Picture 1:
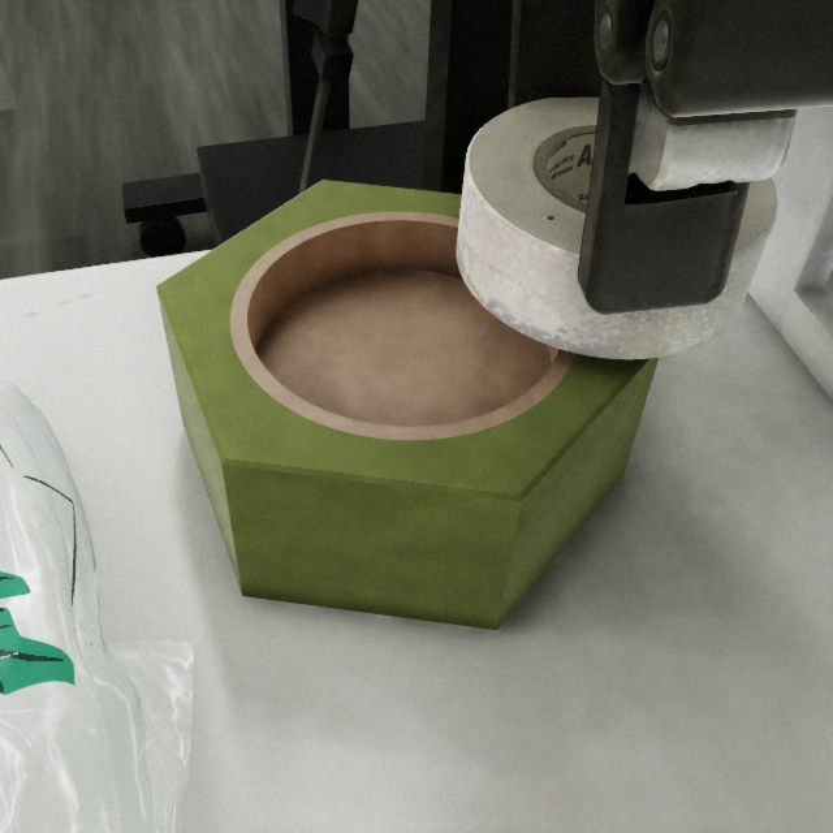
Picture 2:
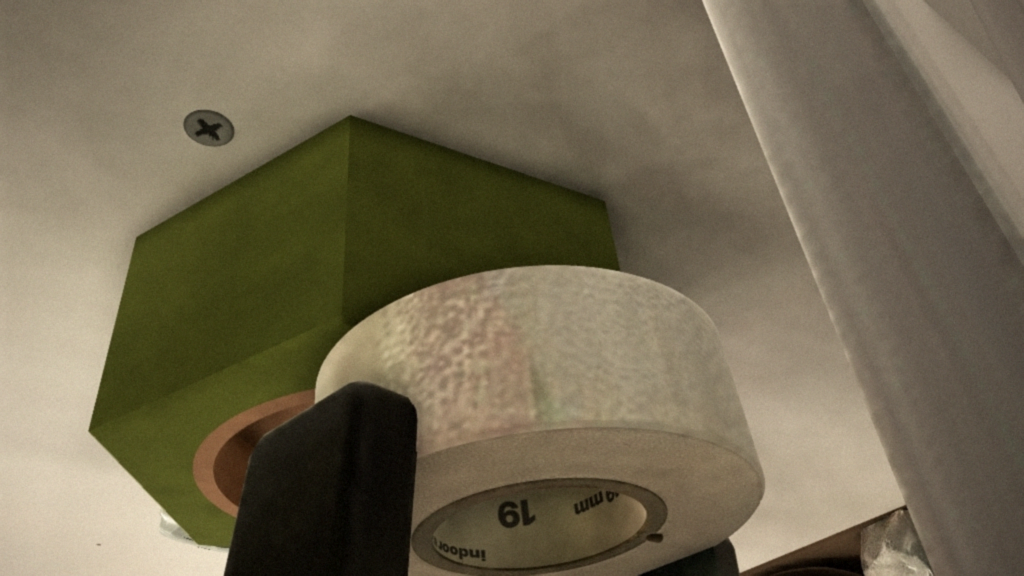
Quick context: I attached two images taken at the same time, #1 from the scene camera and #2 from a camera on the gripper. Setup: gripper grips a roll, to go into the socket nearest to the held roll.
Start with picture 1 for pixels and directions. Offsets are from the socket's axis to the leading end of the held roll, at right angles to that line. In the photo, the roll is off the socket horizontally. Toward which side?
The right side
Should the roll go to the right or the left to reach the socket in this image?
The left
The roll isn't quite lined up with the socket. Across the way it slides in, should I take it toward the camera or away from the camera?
toward
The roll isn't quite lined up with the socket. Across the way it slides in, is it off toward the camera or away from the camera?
away
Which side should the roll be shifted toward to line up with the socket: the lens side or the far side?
the lens side
